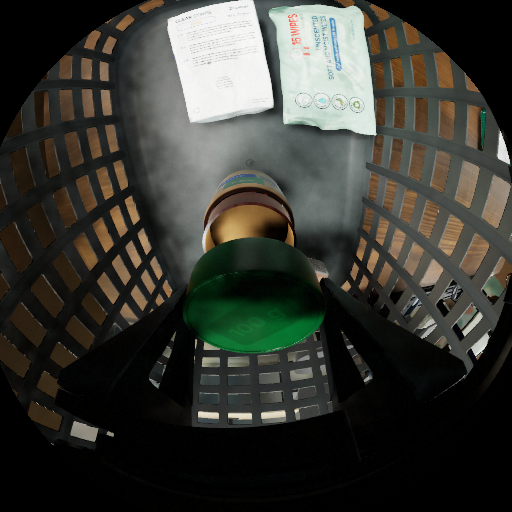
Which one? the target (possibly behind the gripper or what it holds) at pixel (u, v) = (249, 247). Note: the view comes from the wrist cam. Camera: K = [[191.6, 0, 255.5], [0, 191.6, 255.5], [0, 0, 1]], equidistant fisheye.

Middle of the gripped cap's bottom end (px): [253, 291]
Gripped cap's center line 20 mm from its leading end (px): [254, 323]
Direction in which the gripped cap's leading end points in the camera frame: [-0.03, -0.60, 0.80]
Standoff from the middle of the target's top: 29.7 mm
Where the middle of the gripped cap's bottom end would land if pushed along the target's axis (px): [252, 257]
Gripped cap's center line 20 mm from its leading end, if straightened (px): [255, 323]

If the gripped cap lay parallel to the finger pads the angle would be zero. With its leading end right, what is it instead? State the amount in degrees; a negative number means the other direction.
-0.7

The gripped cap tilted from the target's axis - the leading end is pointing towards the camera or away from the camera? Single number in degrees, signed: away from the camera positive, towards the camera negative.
0.0

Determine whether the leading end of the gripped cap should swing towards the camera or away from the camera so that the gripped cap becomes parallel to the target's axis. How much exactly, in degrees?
0.0°

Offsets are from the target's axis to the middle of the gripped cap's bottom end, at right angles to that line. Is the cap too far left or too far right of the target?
right

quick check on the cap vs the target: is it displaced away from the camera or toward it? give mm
away from the camera, 8.5 mm

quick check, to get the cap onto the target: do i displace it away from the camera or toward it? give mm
toward the camera, 8.5 mm
